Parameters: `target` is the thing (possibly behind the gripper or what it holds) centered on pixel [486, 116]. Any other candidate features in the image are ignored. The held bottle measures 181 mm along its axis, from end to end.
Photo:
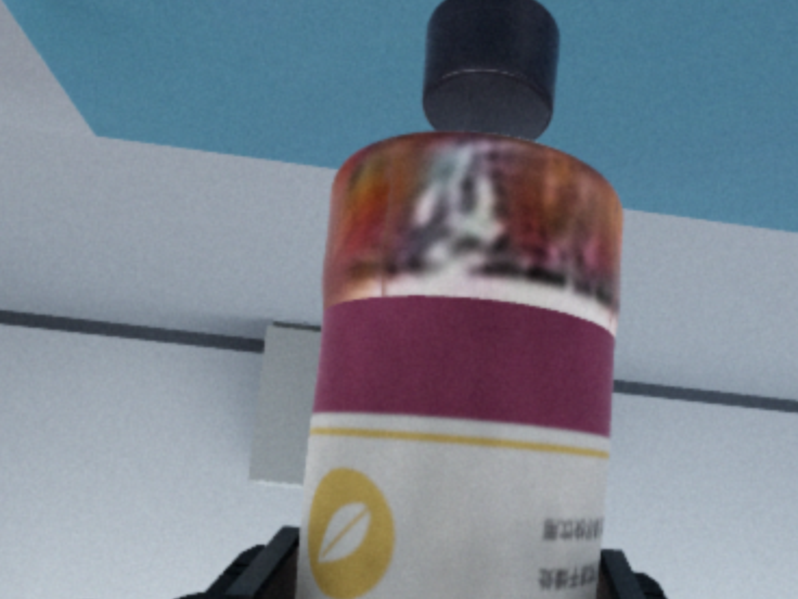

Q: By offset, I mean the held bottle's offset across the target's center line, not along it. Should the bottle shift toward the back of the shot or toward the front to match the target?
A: Toward the back
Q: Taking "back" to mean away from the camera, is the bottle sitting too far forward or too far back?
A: too far forward
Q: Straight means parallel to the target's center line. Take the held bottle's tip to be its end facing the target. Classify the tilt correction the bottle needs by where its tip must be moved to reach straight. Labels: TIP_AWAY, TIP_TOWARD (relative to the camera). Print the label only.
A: TIP_AWAY
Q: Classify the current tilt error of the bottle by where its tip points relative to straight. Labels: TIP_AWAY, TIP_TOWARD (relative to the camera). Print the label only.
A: TIP_TOWARD
